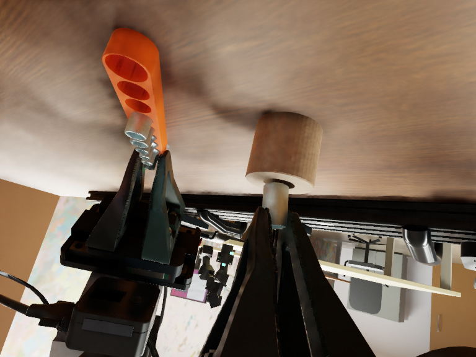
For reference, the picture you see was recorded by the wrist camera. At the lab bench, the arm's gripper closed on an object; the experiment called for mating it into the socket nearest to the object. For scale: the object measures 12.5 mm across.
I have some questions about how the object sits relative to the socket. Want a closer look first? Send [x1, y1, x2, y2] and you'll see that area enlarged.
[220, 150, 320, 250]
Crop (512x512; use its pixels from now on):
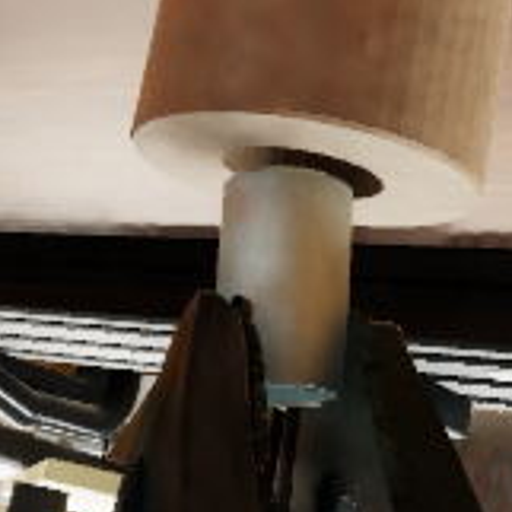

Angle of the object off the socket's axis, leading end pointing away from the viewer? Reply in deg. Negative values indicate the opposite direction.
2

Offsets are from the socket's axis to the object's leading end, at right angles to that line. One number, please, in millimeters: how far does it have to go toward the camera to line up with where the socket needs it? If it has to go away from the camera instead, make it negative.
-2.1 mm

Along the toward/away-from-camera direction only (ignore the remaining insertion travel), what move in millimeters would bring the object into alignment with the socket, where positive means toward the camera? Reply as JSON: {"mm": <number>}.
{"mm": -2.1}

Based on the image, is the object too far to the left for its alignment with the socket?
Yes

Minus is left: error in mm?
-1.1 mm

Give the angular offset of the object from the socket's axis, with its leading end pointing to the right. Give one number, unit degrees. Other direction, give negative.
-7
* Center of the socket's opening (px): (302, 174)
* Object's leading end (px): (288, 185)
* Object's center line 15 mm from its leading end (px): (279, 337)
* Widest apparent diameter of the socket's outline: 165 px
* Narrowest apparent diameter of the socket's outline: 45 px
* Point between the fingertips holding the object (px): (277, 339)
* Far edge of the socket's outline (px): (297, 195)
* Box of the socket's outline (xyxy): [221, 146, 384, 200]
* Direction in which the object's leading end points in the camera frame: [0.10, -0.94, 0.32]
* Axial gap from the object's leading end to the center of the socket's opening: 2.0 mm
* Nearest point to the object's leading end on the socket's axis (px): (298, 193)
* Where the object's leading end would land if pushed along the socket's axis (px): (292, 166)
